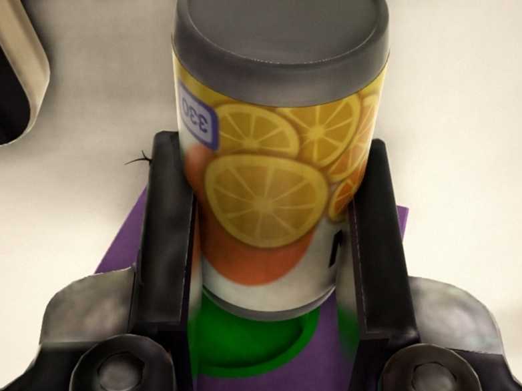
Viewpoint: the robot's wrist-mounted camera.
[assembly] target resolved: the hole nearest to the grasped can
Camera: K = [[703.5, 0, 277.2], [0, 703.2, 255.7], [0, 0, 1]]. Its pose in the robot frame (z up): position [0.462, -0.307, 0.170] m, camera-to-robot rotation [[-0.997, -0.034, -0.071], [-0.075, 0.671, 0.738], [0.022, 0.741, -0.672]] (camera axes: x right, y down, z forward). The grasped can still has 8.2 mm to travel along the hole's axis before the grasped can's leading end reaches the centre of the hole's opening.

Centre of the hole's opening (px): (231, 302)
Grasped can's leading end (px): (267, 259)
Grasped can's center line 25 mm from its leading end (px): (273, 157)
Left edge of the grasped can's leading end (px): (191, 254)
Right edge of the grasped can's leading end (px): (342, 263)
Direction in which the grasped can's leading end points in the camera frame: [-0.05, 0.62, 0.78]
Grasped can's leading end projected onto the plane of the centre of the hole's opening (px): (264, 288)
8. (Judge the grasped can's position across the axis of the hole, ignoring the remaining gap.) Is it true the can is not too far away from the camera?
No
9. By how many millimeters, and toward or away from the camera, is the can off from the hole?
3.8 mm away from the camera.
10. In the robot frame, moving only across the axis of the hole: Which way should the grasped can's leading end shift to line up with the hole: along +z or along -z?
+z
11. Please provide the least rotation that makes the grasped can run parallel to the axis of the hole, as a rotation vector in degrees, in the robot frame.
[4, 0, -1]
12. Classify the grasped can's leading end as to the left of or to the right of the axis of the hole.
Right
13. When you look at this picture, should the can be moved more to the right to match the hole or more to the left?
left
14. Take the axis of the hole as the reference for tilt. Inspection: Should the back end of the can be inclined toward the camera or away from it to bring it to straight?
The back end should be inclined 4° away from the camera.
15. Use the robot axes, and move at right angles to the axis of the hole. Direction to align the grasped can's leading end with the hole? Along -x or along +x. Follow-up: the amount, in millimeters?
+x, 6.0 mm
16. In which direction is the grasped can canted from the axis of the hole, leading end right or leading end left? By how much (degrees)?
Right, 1°
